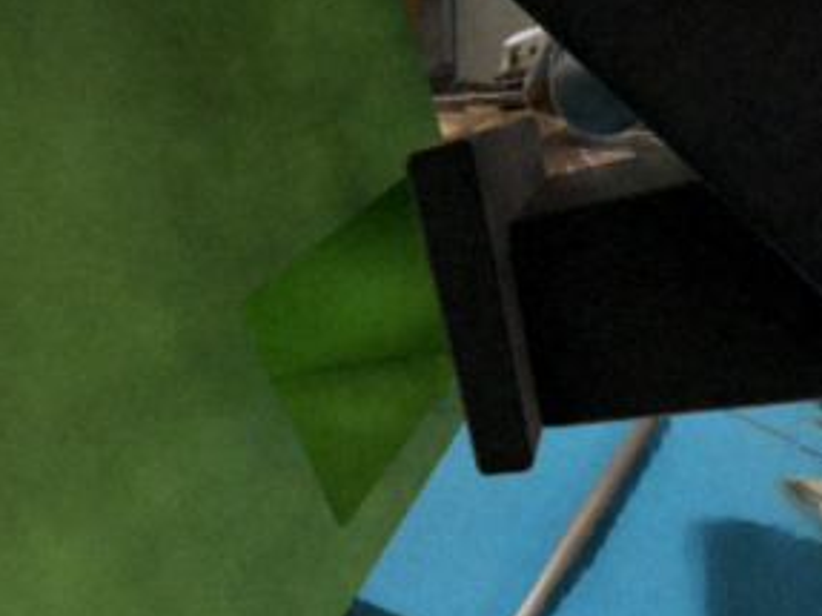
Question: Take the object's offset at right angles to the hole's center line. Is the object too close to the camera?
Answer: Yes.

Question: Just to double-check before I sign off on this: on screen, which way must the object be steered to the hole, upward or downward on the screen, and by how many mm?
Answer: Downward, 3.1 mm

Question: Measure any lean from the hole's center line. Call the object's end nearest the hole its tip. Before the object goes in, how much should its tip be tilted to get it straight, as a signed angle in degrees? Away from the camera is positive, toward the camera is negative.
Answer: +8°
